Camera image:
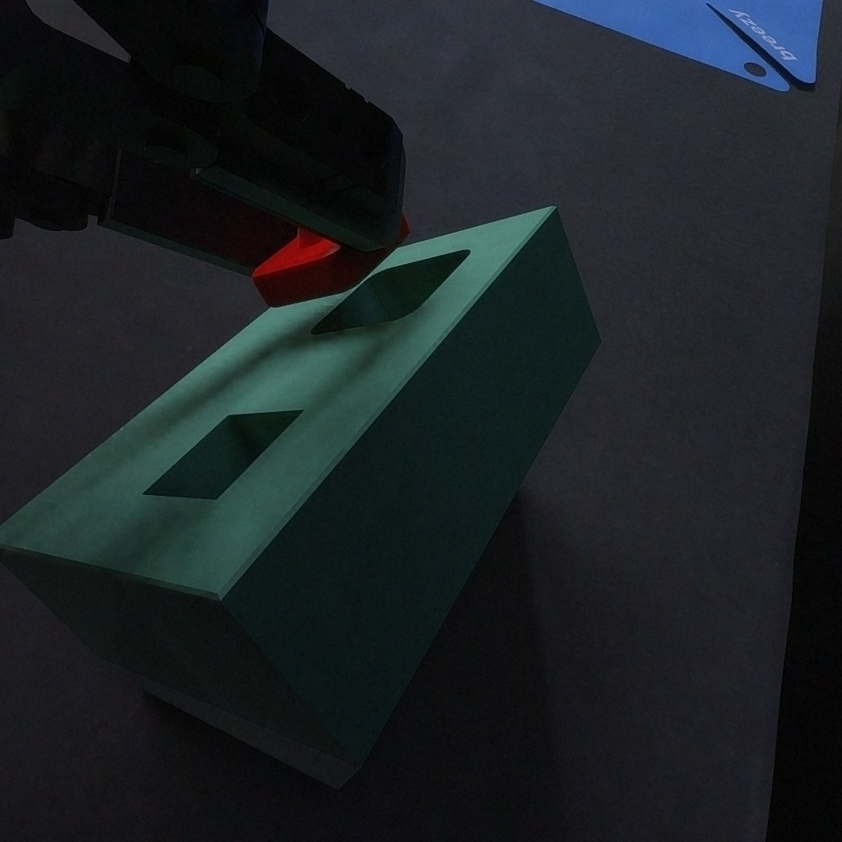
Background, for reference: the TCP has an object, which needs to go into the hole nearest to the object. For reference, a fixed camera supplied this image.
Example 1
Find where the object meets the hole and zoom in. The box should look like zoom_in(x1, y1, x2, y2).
zoom_in(210, 70, 570, 430)
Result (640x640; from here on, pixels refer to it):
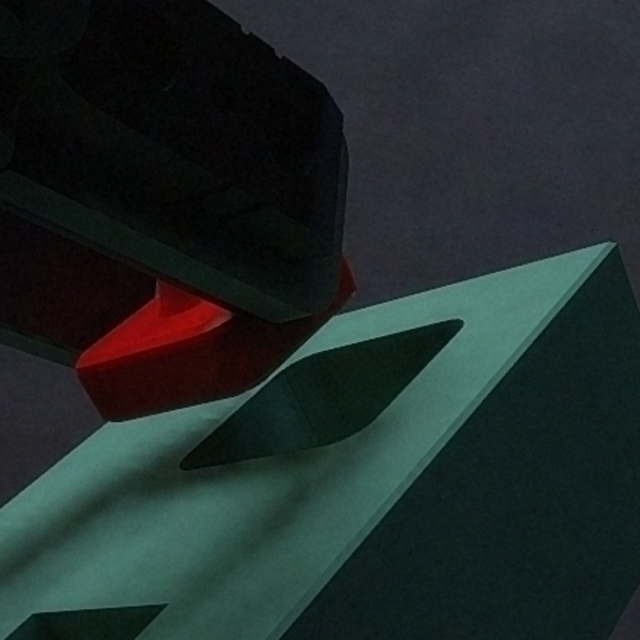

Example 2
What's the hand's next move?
Shift the object 7 mm right. Then slide it straight in.

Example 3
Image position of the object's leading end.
[233, 358]

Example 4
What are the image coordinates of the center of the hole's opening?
[320, 393]

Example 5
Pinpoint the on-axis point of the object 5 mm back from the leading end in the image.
[212, 318]

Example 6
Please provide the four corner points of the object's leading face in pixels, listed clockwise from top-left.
[93, 432], [217, 327], [373, 284], [253, 397]

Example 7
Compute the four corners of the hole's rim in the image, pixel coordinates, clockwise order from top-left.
[164, 474], [294, 357], [477, 312], [354, 440]

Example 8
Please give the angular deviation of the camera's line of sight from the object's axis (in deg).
76 degrees

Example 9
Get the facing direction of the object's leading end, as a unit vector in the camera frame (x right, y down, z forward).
[0.41, 0.78, 0.47]

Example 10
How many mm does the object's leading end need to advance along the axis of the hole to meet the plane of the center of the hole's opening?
9 mm

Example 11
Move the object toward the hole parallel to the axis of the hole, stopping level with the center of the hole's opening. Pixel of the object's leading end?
[267, 424]
